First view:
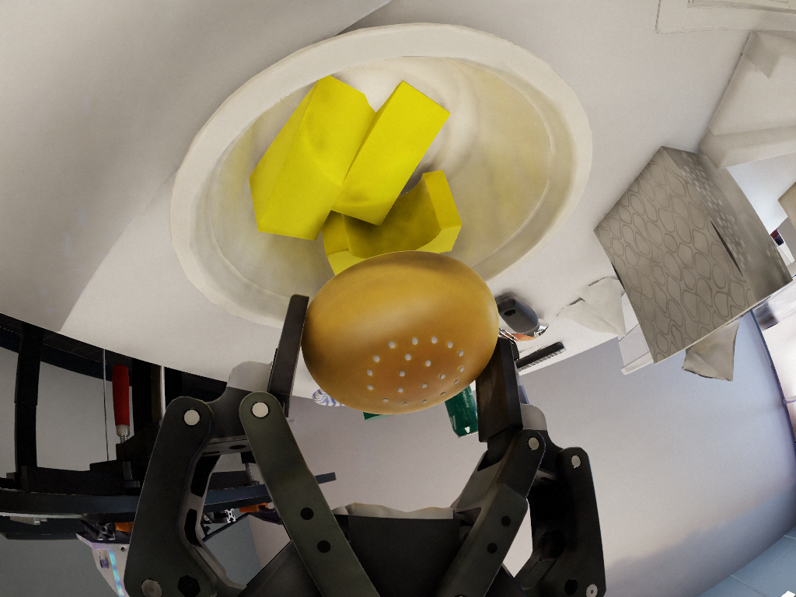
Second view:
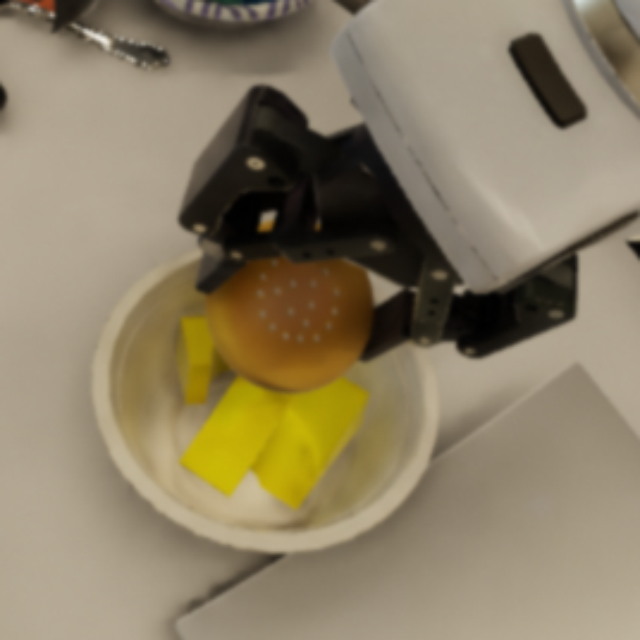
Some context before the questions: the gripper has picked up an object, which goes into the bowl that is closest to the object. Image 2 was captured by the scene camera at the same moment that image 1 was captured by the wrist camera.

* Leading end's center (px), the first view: (400, 334)
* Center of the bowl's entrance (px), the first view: (399, 240)
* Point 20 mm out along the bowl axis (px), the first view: (414, 288)
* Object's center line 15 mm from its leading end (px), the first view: (407, 363)
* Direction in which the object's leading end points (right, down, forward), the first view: [-0.16, -0.60, 0.78]
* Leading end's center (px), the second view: (288, 306)
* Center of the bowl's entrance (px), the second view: (270, 380)
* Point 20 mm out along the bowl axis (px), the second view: (278, 357)
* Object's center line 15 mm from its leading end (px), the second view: (299, 301)
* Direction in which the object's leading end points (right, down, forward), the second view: [-0.21, 0.15, 0.97]
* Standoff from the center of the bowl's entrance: 2.73 cm
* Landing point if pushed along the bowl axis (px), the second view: (276, 339)
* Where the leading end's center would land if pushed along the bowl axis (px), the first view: (383, 272)
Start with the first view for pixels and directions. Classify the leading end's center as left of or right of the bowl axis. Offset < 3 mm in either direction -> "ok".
Left
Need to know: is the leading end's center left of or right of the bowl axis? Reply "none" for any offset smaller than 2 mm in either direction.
Left
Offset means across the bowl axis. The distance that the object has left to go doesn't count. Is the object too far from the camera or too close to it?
Too far from the camera, by 19.4 mm.
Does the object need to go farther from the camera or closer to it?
Closer to the camera, by 19.4 mm.
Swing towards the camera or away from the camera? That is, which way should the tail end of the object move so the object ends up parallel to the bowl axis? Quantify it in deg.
27° away
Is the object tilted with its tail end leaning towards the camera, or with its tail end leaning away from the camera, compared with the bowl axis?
Towards
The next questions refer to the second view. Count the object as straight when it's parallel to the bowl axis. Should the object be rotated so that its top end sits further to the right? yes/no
no
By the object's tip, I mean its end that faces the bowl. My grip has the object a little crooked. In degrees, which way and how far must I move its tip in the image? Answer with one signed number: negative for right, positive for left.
-15°
